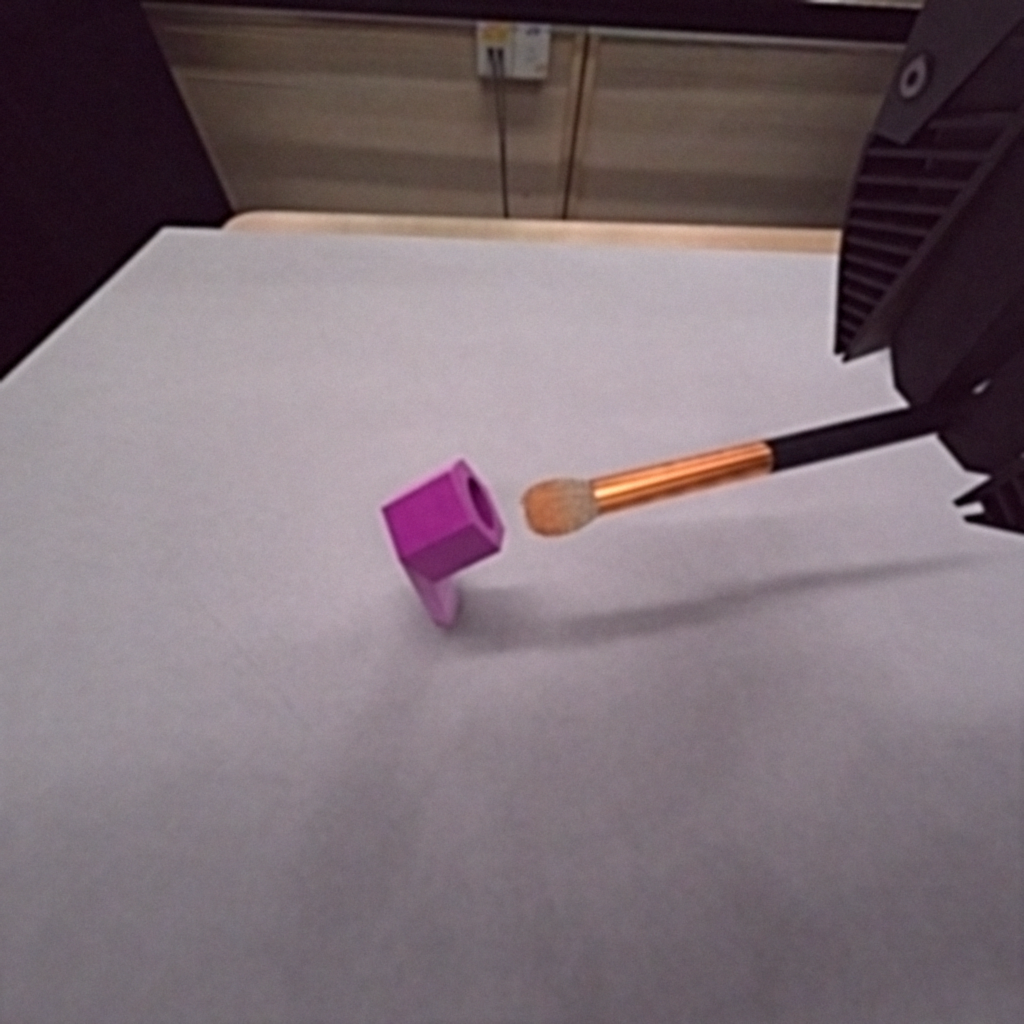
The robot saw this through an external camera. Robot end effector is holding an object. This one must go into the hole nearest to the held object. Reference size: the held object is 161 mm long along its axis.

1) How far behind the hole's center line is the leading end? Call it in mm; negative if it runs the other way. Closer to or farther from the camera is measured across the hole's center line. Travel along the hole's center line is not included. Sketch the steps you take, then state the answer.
Leading end at (520, 514), hole at (481, 502)
Gap along the axis ≈ 7.9 mm
Pushed straight in, it lands at (487, 530)
Its miss has a component of 6.7 px toward the viewer
Scale that way ≈ 1.31 px/mm
Offset = 6.7 / 1.31 = 5.1 mm
=> -5.1
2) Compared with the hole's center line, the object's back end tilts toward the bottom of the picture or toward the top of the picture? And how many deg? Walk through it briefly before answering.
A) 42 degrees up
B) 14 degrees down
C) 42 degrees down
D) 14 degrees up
Leading end at (520, 514)
50 mm back along its center line: (750, 460)
If it were straight, that would be at (767, 391)
The difference has a component of 60.6 px toward the bottom of the picture
At about 5.12 px/mm, that's 60.6 / 5.12 = 11.8 mm
Its back end leans asin(11.8 / 50) = 14° that way, so its leading end points toward the top of the picture
=> B
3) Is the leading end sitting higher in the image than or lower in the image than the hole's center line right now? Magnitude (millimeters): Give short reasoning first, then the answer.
Leading end at (520, 514), hole at (481, 502)
Gap along the axis ≈ 7.9 mm
Pushed straight in, it lands at (487, 530)
Its miss has a component of 28.0 px toward the bottom of the picture
Scale that way ≈ 4.57 px/mm
Offset = 28.0 / 4.57 = 6.1 mm
=> 6.1 mm lower
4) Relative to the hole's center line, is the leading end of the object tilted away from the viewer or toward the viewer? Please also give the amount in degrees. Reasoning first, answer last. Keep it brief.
If it were straight, the object would be seen about 79° from end-on
It's seen about 93° from end-on
Its back end leans 93 - 79 = 14° away from the viewer, so its leading end points toward the viewer
=> 14 degrees toward
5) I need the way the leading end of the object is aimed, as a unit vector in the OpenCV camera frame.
[-0.97, 0.23, -0.03]
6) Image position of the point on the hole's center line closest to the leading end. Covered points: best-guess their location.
(511, 487)
